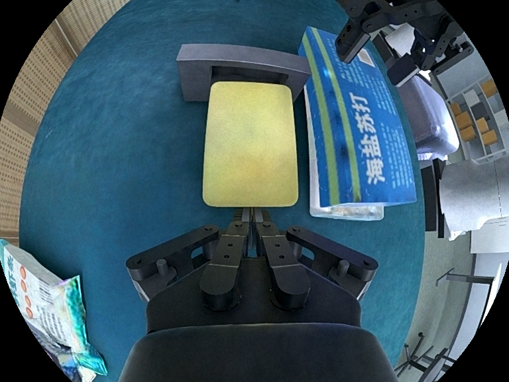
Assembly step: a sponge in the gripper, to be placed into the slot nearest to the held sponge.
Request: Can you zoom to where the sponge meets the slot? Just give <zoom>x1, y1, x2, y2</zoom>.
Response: <zoom>90, 0, 340, 250</zoom>
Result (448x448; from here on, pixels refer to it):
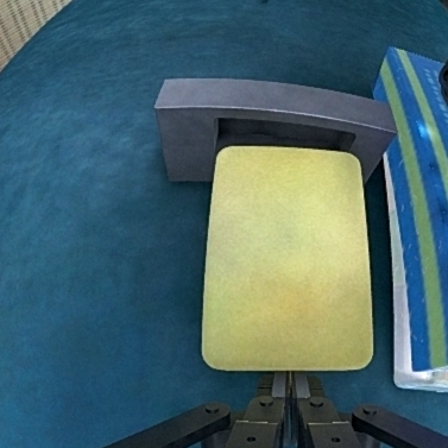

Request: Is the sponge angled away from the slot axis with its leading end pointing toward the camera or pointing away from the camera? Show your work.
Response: If it were straight, the sponge would be seen about 48° from end-on
It's seen about 52° from end-on
Its rear end leans 52 - 48 = 4° away from the camera, so its leading end points toward the camera
Answer: Toward

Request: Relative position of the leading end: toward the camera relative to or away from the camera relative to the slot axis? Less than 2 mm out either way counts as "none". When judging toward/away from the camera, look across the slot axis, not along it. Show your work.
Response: Leading end at (287, 161), slot at (283, 141)
Gap along the axis ≈ 12.7 mm
Pushed straight in, it lands at (287, 145)
Its miss has a component of 3.5 px away from the camera
Scale that way ≈ 1.2 px/mm
Offset = 3.5 / 1.2 = 2.9 mm
Answer: Away

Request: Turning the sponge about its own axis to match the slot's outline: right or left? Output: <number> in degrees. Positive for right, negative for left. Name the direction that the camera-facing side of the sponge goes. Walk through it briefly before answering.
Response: Across its leading end, its midline runs from (226, 159) to (347, 166)
Matched to the slot, that would run from (226, 156) to (346, 168)
So it's rolled about 5° left
Answer: 5
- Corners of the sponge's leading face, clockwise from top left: (224, 144), (353, 151), (341, 178), (228, 173)
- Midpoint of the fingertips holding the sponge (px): (289, 389)
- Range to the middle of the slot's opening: 19.1 cm
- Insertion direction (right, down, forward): [-0.01, -0.98, 0.17]
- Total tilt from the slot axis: 4°
